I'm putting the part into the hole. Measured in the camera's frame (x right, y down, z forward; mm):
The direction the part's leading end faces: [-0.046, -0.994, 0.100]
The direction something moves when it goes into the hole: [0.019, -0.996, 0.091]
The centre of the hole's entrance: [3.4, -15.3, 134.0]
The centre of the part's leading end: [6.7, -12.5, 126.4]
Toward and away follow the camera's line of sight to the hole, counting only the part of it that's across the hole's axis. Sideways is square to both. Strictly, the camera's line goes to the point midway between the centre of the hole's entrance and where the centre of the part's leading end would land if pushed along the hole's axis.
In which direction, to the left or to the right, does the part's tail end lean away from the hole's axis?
right
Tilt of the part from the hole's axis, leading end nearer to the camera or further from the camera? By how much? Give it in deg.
0°
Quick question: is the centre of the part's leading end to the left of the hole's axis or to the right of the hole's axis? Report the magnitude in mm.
right, 3.7 mm
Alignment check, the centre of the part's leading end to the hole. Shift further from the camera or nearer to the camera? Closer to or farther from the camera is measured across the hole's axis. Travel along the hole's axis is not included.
further
